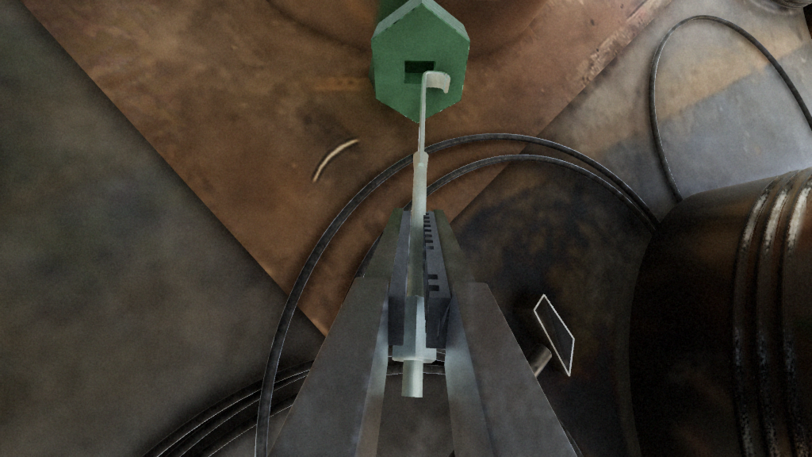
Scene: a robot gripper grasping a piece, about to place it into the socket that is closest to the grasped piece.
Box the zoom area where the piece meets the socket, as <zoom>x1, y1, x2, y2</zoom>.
<zoom>390, 0, 520, 130</zoom>
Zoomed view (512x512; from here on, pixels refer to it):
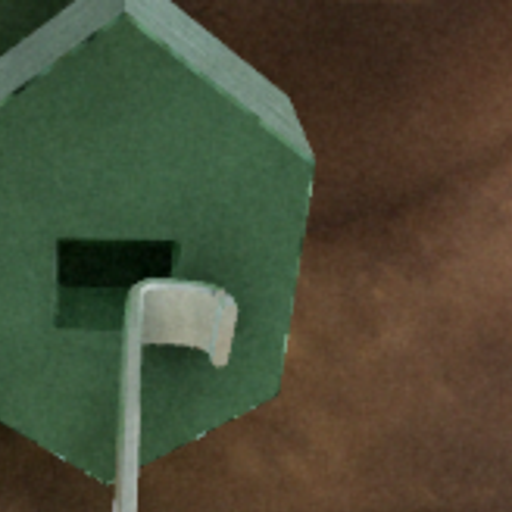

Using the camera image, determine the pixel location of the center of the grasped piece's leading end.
[177, 309]

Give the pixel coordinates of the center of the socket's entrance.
[114, 286]

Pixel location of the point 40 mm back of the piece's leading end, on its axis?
[178, 487]

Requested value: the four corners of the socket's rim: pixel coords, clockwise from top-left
[51, 238], [180, 240], [173, 331], [52, 328]

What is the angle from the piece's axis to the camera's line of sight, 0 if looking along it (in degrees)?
27.8°

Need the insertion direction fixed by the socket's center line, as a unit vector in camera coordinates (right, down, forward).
[0.04, -0.76, 0.65]

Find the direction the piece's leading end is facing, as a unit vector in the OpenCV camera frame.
[0.06, -0.85, 0.53]

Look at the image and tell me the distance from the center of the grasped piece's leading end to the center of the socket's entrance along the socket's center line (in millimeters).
18 mm

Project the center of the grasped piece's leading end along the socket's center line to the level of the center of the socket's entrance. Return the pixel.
[173, 264]

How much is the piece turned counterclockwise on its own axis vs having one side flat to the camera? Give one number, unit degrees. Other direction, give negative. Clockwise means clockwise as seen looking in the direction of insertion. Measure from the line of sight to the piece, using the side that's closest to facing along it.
-8.8

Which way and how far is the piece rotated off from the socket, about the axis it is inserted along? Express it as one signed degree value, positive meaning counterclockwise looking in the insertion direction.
-3.3°

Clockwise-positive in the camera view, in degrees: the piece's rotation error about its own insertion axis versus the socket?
3.3°

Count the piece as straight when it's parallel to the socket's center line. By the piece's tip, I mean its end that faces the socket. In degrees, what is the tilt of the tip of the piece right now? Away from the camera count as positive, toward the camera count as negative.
-8.6°

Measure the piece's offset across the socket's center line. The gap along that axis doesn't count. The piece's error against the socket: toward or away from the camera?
Toward

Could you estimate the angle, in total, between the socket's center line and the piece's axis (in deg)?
8.7°
